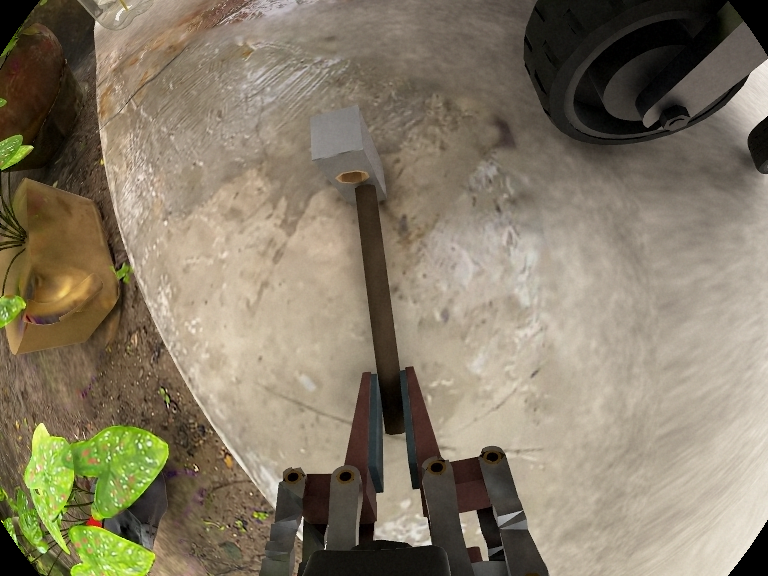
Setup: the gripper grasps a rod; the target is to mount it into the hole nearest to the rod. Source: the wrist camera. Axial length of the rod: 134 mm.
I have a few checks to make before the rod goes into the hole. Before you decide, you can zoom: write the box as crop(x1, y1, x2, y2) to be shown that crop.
crop(300, 130, 420, 250)
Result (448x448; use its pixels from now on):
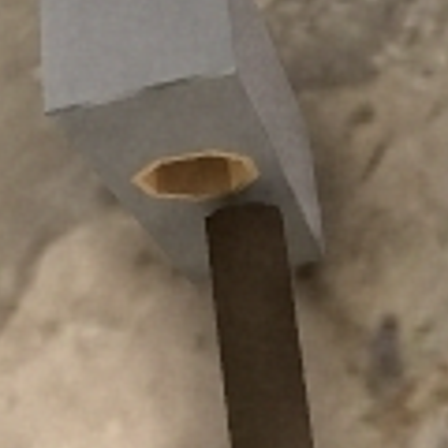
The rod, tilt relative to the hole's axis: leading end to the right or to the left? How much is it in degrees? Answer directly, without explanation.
Left, 0.2 deg
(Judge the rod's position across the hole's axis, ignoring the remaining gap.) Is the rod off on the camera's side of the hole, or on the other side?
the other side
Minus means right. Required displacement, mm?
6.2 mm
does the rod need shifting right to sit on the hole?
no
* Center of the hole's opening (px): (196, 177)
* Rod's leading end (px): (243, 216)
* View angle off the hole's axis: 64.0 deg
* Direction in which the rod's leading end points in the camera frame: [-0.13, -0.99, 0.09]
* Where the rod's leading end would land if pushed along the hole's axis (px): (241, 198)
